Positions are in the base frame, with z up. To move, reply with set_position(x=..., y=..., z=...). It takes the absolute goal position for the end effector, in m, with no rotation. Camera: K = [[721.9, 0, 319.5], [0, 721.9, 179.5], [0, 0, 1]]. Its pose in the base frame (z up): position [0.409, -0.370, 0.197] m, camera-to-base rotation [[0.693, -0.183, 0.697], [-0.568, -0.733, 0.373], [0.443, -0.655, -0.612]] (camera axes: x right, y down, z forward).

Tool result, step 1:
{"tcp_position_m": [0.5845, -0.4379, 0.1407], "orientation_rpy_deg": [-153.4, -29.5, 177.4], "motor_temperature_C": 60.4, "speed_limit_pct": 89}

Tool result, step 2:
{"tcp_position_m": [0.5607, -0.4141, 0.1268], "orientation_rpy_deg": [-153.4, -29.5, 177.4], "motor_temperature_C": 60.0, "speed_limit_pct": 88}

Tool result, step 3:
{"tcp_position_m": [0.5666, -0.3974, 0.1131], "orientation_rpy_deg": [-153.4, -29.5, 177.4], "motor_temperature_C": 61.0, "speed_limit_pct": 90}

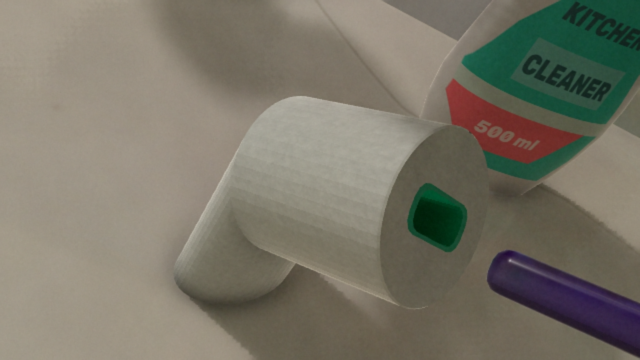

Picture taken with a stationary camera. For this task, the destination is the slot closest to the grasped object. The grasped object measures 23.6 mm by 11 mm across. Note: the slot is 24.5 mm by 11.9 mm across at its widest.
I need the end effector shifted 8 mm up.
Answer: set_position(x=0.5666, y=-0.3974, z=0.1211)
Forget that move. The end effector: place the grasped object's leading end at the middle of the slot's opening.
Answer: set_position(x=0.5753, y=-0.3760, z=0.1033)
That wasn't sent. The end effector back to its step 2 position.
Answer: set_position(x=0.5607, y=-0.4141, z=0.1268)
